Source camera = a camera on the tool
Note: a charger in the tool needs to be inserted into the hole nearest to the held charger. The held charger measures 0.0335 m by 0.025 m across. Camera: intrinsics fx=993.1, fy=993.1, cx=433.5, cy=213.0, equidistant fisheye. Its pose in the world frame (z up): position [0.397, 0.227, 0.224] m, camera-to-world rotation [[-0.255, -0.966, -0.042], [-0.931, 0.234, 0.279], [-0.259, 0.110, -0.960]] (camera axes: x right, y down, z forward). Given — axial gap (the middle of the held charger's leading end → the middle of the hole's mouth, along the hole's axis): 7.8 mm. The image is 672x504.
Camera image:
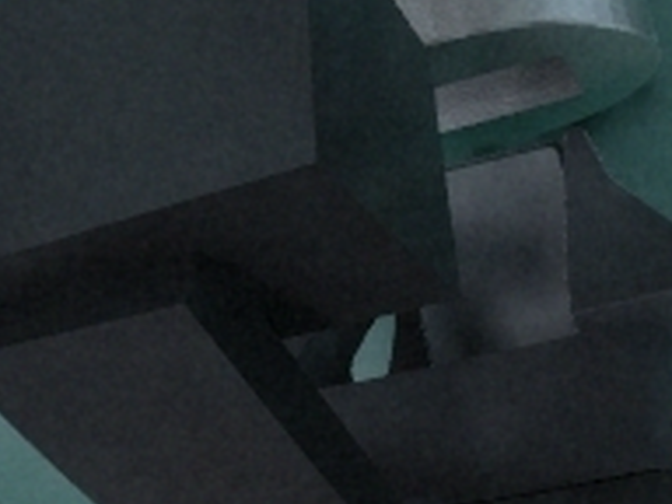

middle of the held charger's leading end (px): [486, 160]
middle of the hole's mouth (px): [483, 99]
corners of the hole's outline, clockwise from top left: [370, 107], [560, 53], [587, 92], [419, 138]
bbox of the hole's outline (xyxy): [370, 53, 587, 138]
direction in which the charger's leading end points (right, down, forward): [-0.22, -0.98, 0.03]
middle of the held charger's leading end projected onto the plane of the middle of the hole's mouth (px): [478, 123]
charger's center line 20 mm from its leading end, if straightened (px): [506, 260]

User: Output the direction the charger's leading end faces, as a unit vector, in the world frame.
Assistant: [1.00, -0.01, -0.08]

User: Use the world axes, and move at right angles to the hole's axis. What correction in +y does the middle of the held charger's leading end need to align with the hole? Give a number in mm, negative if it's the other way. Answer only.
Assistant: -4.9

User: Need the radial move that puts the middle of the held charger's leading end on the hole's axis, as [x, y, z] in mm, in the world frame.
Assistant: [3.5, -4.9, 13.1]

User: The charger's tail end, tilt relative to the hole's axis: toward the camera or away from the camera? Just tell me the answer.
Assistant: away

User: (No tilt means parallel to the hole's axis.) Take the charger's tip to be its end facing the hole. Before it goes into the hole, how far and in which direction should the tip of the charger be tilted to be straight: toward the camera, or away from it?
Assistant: 10° away from the camera

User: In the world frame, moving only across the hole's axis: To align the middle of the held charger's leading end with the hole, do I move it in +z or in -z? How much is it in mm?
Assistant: 13.1 mm +z

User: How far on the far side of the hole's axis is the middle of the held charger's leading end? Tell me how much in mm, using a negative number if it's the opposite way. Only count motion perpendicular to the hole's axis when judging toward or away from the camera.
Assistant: 14.3

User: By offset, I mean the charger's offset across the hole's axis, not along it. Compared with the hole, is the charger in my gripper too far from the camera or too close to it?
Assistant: It's too far from the camera.

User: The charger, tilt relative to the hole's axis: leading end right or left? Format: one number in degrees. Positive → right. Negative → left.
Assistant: -1

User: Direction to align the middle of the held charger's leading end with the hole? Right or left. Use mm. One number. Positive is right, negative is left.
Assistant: 1.9

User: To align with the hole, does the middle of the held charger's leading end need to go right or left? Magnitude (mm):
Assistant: 1.9 mm right

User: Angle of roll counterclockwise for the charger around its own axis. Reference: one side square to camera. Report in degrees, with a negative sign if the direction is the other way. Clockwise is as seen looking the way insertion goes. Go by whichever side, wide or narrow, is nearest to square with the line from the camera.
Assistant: 12
